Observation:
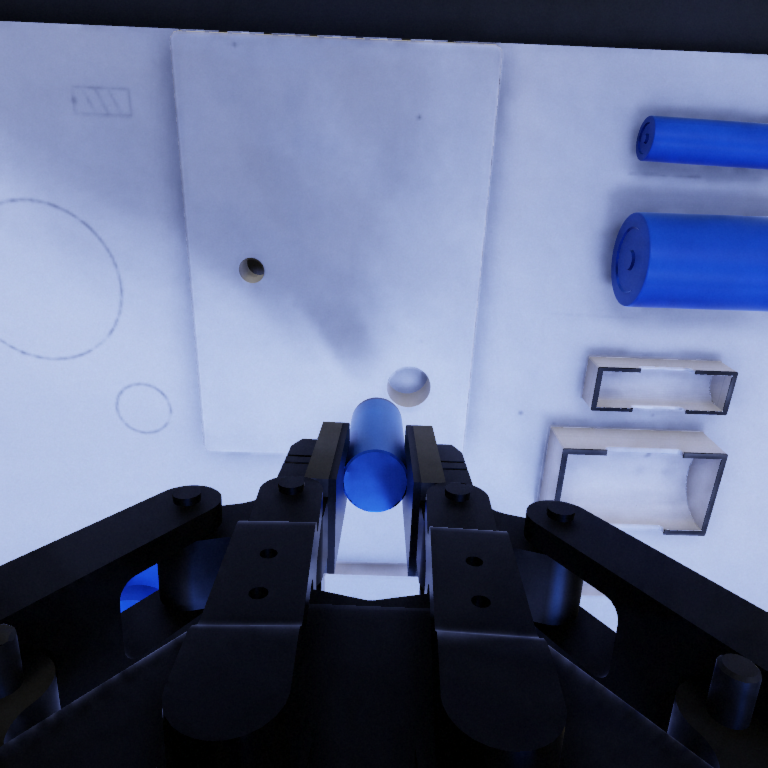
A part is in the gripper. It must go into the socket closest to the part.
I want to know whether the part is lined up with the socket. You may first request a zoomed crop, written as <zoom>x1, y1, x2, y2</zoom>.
<zoom>210, 310, 510, 610</zoom>
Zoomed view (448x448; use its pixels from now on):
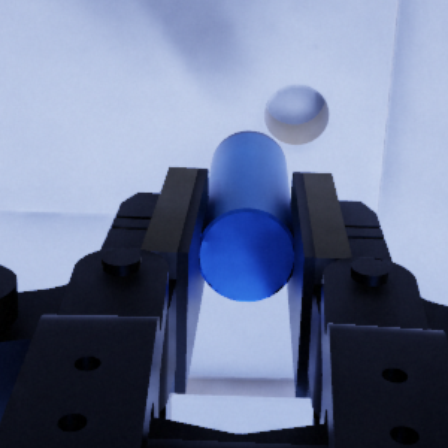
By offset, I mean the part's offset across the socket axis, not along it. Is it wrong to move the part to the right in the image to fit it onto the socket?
No
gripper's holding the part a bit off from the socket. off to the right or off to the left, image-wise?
to the left
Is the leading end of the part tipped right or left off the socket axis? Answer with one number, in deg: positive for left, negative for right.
0
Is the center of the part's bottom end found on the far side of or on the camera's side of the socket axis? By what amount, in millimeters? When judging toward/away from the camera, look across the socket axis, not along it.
Camera's side, 6.8 mm
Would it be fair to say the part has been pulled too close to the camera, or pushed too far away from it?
pulled
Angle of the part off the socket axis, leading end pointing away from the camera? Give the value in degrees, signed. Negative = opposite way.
8
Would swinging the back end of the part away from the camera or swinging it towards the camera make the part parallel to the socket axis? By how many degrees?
Away, 8°
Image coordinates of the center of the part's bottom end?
(248, 166)
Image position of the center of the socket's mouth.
(296, 115)
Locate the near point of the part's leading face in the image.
(247, 129)
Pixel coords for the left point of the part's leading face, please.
(211, 168)
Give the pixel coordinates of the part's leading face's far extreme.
(250, 202)
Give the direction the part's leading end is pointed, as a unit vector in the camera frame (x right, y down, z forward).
[0.00, -0.24, 0.97]
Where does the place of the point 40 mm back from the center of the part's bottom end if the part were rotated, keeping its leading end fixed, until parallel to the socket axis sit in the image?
(246, 267)
